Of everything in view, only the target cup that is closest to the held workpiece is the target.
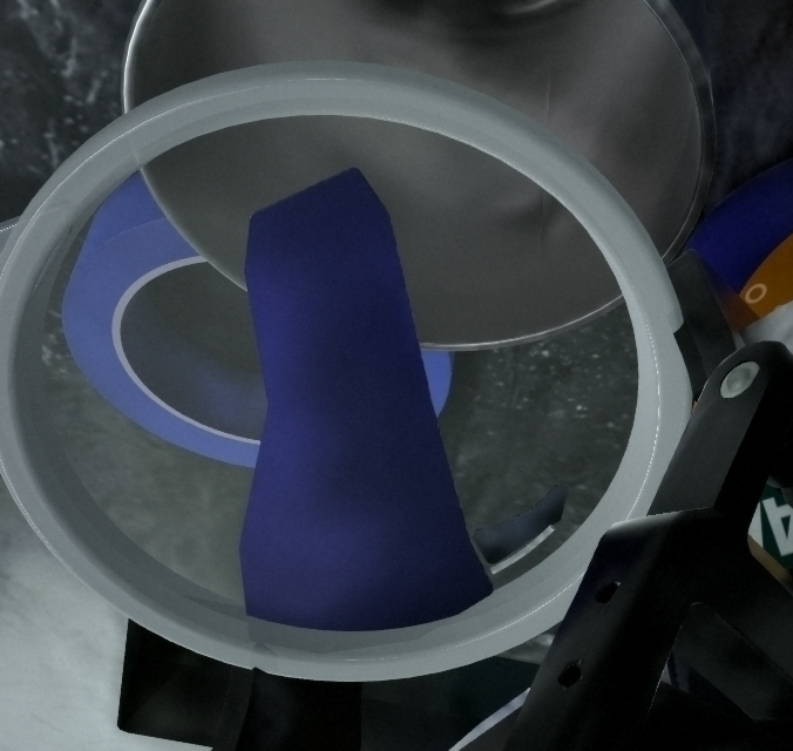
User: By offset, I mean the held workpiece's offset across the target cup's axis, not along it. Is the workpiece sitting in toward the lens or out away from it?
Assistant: out

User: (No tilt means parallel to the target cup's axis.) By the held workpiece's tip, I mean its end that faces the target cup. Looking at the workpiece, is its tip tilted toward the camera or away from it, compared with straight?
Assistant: away

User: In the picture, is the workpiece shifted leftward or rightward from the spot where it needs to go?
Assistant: It's shifted leftward.

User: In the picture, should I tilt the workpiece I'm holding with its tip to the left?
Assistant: No
